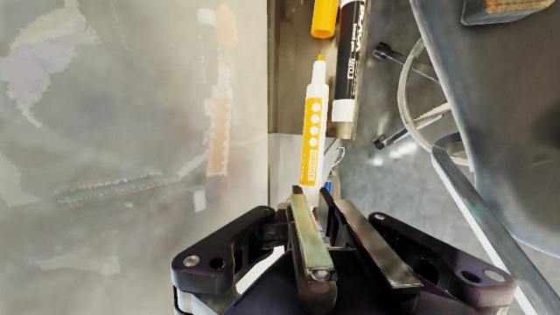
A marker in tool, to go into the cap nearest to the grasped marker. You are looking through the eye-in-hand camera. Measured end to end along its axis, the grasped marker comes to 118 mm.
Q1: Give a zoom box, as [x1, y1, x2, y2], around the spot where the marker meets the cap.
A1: [290, 0, 400, 110]
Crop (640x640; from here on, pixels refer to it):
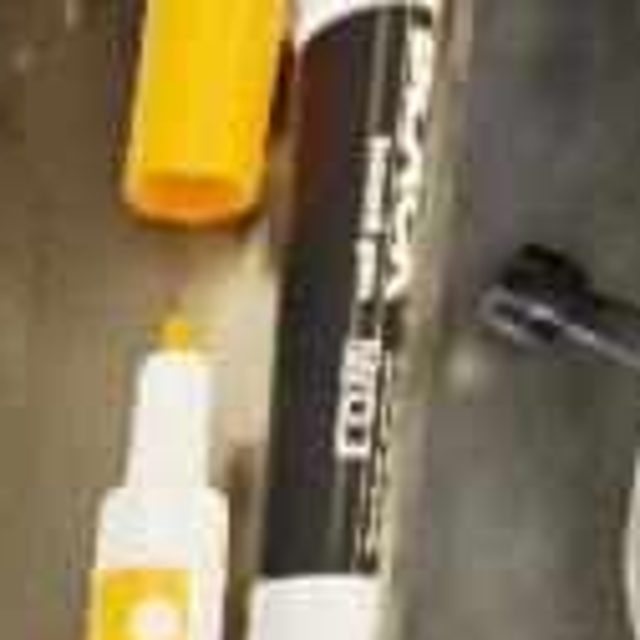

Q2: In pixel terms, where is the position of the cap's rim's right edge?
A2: (242, 200)

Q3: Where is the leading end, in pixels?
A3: (180, 319)

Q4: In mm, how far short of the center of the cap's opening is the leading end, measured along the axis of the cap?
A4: 16.6 mm

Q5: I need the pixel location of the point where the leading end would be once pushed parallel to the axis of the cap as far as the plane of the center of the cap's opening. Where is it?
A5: (199, 183)

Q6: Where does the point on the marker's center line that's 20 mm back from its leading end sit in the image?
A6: (168, 465)

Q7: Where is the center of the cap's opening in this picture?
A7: (189, 196)

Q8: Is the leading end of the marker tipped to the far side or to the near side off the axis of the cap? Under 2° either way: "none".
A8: Far side

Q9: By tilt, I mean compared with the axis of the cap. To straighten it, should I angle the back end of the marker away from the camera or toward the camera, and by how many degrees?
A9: Away from the camera, 13 degrees

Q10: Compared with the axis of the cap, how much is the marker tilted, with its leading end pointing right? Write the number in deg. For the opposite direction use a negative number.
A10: -3

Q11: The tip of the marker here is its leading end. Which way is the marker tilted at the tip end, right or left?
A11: Left

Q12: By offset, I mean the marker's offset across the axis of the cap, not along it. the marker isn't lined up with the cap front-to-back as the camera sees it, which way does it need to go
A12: back, away from the camera

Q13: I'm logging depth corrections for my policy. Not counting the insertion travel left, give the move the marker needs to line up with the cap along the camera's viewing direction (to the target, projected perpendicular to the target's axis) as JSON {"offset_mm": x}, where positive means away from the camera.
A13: {"offset_mm": 4.8}

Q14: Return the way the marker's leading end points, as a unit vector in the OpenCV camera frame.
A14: [0.09, -1.00, 0.02]
